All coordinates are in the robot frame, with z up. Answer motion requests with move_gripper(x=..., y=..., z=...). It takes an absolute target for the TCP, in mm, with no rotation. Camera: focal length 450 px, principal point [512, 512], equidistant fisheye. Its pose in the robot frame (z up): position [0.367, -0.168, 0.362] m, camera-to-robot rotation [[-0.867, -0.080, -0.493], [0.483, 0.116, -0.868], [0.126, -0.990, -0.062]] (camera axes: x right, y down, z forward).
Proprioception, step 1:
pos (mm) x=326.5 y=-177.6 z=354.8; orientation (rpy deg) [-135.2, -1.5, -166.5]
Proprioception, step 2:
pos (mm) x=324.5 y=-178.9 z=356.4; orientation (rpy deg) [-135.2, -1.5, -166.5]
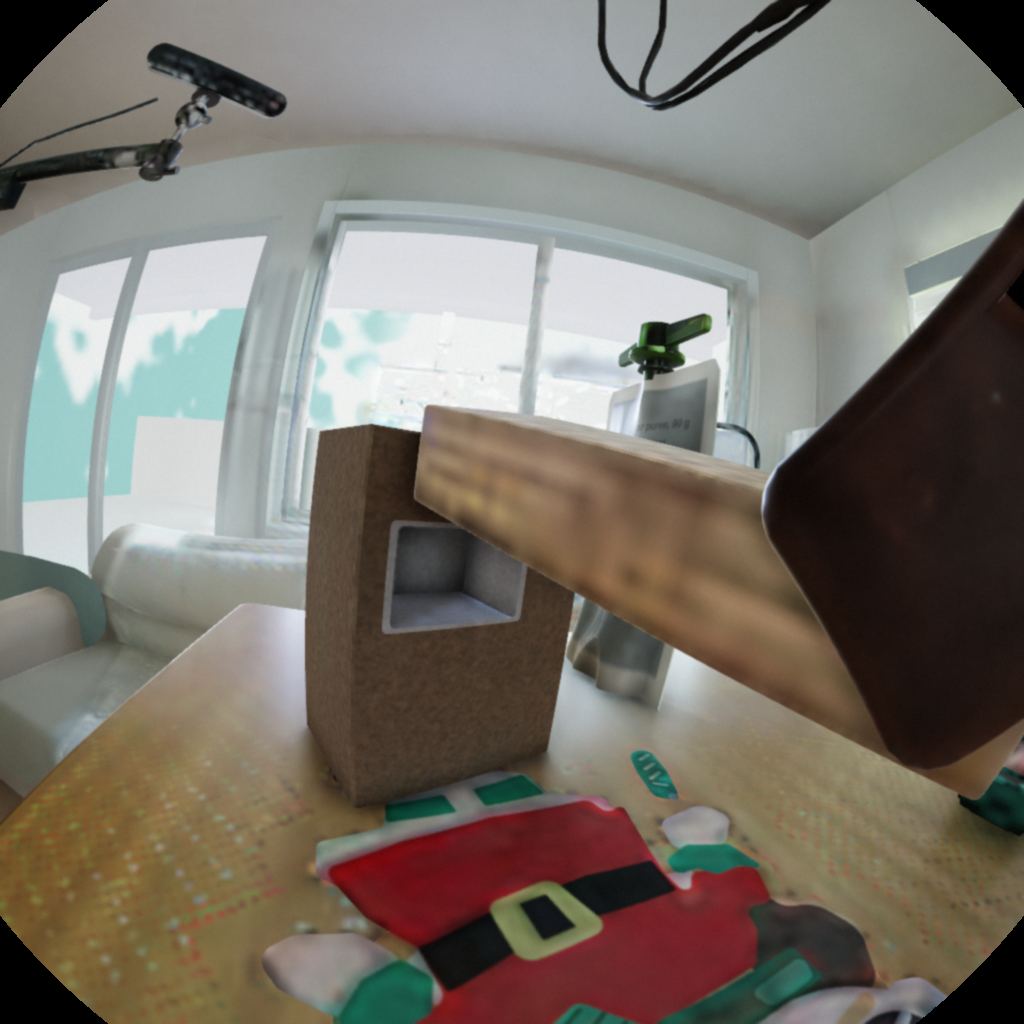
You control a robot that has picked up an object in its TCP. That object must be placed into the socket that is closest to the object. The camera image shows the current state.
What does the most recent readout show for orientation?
[-135.2, -1.5, -166.5]

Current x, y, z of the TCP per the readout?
x=324.5 y=-178.9 z=356.4

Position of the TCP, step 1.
x=326.5 y=-177.6 z=354.8

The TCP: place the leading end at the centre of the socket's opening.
move_gripper(x=323.7, y=-182.4, z=334.9)
